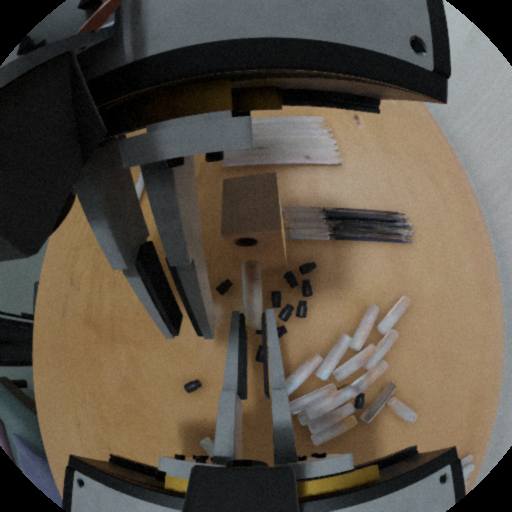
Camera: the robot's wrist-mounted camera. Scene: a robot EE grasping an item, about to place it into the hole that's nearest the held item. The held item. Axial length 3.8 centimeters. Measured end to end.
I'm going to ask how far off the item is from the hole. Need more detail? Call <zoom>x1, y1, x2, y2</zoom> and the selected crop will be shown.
<zoom>190, 220, 320, 350</zoom>
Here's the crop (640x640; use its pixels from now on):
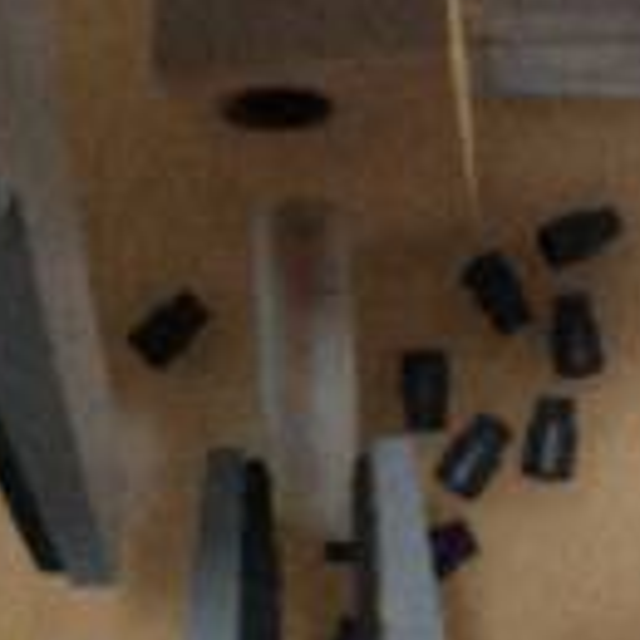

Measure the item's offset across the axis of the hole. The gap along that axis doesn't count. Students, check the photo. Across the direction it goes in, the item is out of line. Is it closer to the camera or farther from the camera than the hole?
Farther

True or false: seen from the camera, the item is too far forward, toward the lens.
False

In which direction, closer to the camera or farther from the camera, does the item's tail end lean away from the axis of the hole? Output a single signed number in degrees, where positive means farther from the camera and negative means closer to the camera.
1

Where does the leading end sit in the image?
(301, 206)

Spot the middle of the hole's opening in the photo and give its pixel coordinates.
(276, 110)

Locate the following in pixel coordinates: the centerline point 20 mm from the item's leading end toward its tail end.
(307, 379)

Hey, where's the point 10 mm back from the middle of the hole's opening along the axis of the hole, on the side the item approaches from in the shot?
(278, 198)

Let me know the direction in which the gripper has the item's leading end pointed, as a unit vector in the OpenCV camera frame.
[-0.04, -0.96, 0.29]

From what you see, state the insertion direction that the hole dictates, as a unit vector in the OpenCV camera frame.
[-0.04, -0.95, 0.31]

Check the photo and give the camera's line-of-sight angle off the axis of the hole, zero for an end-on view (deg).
68

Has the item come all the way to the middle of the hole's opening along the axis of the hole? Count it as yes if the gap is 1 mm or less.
No

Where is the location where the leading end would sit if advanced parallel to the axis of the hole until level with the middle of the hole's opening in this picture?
(299, 144)
